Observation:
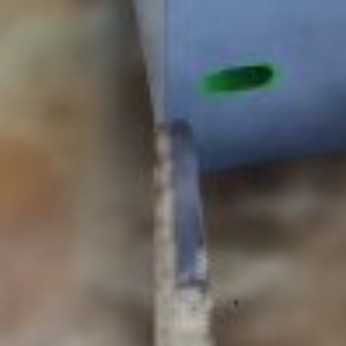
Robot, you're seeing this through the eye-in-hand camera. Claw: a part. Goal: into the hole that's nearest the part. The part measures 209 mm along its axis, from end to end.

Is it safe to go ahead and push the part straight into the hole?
Not yet. Swing the part's rear end 6° right and 6° away from the camera, pivoting on its leading end. Move the part 7.0 mm right and 1.1 mm towards the camera. Then slide it straight in.
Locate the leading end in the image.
(174, 122)
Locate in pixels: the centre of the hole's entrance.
(240, 79)
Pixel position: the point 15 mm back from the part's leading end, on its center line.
(180, 251)
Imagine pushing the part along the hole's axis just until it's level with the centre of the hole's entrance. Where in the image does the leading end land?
(171, 102)
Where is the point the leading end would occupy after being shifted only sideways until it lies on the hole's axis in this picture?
(243, 99)
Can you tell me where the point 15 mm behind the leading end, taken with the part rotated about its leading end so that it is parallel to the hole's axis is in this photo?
(197, 257)
